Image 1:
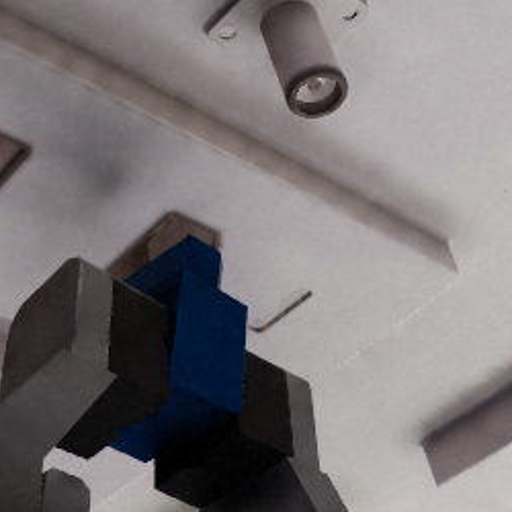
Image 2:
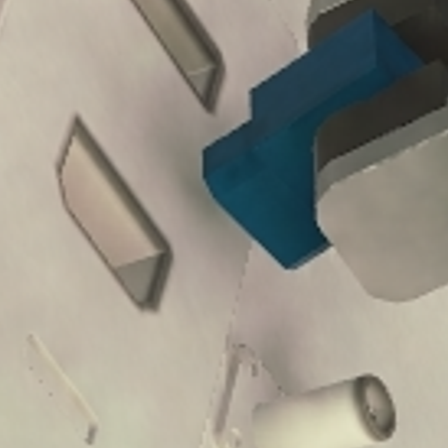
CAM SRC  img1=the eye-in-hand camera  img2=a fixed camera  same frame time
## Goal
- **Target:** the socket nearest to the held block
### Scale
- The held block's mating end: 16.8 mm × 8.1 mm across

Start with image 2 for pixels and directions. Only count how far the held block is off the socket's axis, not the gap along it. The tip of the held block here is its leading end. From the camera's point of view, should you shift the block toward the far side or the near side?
The near side
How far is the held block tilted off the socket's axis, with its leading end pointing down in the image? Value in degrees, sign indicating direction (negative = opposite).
14
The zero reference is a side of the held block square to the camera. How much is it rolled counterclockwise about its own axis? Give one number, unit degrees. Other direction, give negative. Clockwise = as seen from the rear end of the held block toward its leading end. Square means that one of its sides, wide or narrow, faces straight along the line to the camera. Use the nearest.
29
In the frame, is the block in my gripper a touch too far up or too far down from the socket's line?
down
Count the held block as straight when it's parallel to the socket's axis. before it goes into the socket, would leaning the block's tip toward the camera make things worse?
yes
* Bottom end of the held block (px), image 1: (175, 270)
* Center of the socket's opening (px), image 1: (159, 262)
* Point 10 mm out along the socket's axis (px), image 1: (168, 312)
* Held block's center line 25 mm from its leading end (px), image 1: (155, 419)
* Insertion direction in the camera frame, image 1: [-0.17, -0.73, 0.66]
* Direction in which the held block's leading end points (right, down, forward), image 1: [0.08, -0.74, 0.66]
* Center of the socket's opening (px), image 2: (113, 221)
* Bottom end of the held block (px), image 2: (248, 215)
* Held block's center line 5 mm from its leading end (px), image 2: (283, 192)
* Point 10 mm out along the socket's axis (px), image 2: (189, 195)
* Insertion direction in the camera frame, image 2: [-0.86, 0.27, 0.44]
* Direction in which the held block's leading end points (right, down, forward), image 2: [-0.78, 0.50, 0.38]
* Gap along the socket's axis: 10.9 mm
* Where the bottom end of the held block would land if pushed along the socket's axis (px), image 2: (167, 242)
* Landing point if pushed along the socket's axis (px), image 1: (164, 215)
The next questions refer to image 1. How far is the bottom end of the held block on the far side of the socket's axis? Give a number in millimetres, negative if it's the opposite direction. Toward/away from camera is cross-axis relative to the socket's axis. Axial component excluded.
-11.6
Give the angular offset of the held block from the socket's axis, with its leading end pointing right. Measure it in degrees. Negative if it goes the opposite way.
14
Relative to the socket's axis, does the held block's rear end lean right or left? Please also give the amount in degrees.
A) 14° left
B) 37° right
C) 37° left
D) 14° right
A
